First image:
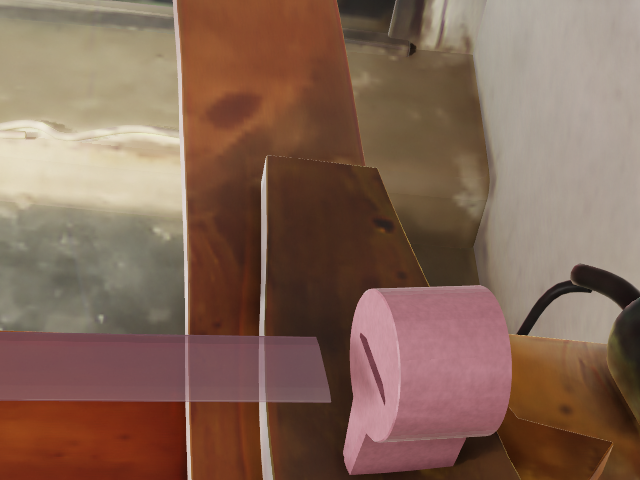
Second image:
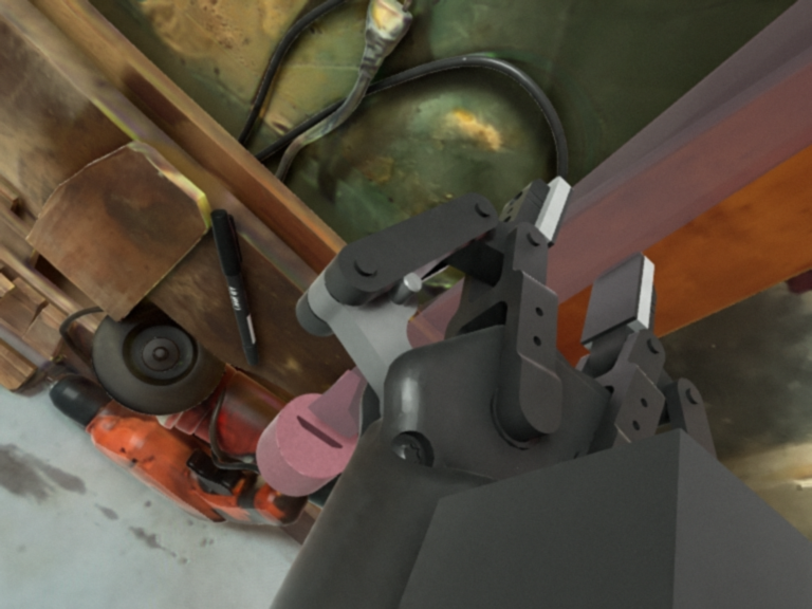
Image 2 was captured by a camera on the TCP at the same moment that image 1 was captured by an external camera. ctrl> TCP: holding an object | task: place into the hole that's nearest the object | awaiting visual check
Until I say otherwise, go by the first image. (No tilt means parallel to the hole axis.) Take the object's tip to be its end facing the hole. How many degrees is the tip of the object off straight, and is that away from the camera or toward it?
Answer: 2°, toward the camera

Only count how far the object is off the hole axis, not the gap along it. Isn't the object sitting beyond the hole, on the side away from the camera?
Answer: No

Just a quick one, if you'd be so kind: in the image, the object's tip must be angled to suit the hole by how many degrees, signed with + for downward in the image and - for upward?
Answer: -3°
